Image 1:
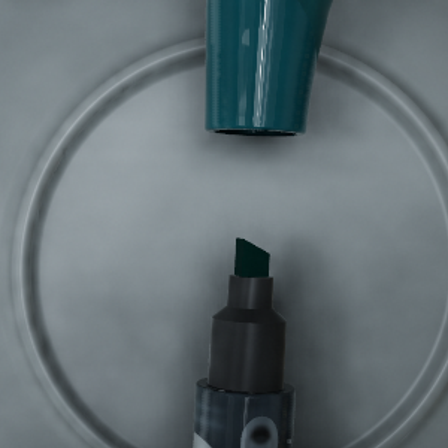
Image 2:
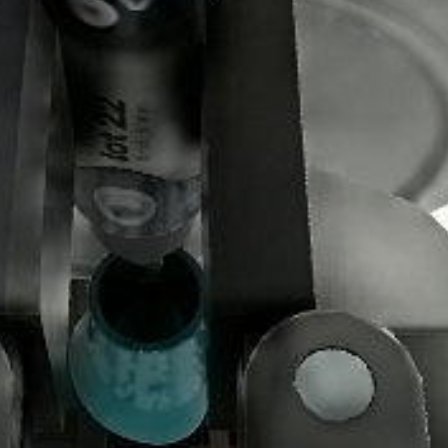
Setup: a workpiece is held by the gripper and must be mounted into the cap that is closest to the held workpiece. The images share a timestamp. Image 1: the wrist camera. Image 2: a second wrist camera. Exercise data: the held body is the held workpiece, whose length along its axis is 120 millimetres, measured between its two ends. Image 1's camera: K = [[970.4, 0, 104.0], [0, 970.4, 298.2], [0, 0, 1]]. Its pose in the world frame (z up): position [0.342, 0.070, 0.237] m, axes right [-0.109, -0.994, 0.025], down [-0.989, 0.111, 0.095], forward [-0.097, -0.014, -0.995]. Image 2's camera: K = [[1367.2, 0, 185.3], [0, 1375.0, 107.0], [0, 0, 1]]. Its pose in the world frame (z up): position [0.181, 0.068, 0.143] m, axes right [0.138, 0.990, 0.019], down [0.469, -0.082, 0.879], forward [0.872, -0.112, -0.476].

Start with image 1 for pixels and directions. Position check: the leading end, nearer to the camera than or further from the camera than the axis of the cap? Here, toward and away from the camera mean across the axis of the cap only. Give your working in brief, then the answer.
Image 1: leading end at [248, 238], cap at [254, 132]
Image 2: leading end at [150, 257], cap at [148, 294]
Let g be the gap along the axis, d the offset away from image 1's camera, and s the offset to the right in image 1
s ≈ 0.1 mm
In image 1 it looks 16.9 mm out along the axis: 1.0 g + 0.07 d = 16.9
In image 2 it looks 4.5 mm out along the axis: 0.37 g + 0.92 d - 0.15 s = 4.5
Solving: g = 17.0 mm, d = -1.9 mm
=> nearer
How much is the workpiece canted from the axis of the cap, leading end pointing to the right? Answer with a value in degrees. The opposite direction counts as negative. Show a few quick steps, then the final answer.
Leading end at [248, 238]
30 mm back along its center line: [238, 419]
If it were straight, that would be at [237, 419]
The difference has a component of 1.7 px to the right
At about 6.09 px/mm, that's 1.7 / 6.09 = 0.3 mm
Its rear end leans asin(0.3 / 30) = 1° that way, so its leading end points to the left
=> -1
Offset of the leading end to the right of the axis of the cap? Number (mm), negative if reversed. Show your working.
Leading end at [248, 238], cap at [254, 132]
Gap along the axis ≈ 17.1 mm
Pushed straight in, it lands at [255, 132]
Its miss has a component of 0.3 px to the right
Scale that way ≈ 6.25 px/mm
Offset = 0.3 / 6.25 = 0.0 mm
=> 0.0
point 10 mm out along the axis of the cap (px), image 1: [251, 194]
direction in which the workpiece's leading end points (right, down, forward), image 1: [0.04, -0.99, -0.10]
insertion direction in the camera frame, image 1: [0.05, -0.99, -0.11]
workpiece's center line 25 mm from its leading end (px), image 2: [147, 165]
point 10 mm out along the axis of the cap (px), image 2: [148, 264]
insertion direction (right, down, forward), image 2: [-0.02, 0.49, 0.87]
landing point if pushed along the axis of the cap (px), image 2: [151, 308]
